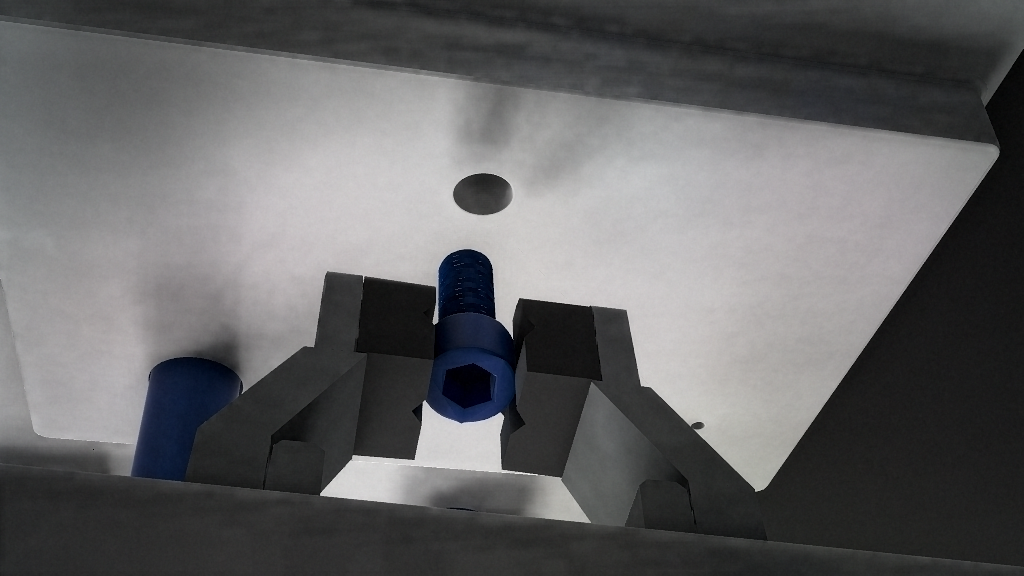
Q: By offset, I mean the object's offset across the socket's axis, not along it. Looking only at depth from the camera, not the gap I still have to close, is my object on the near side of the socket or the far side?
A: It's on the far side.

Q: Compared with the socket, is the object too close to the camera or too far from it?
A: Too far

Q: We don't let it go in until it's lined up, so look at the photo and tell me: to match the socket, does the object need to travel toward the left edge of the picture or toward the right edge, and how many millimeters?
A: Toward the right edge, 2.7 mm

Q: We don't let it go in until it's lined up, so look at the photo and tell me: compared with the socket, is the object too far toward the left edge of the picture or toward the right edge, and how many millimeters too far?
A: Toward the left edge, 2.7 mm

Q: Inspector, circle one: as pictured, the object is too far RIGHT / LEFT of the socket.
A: Left

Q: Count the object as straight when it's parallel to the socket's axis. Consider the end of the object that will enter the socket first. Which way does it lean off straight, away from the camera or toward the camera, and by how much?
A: Away from the camera, 18°
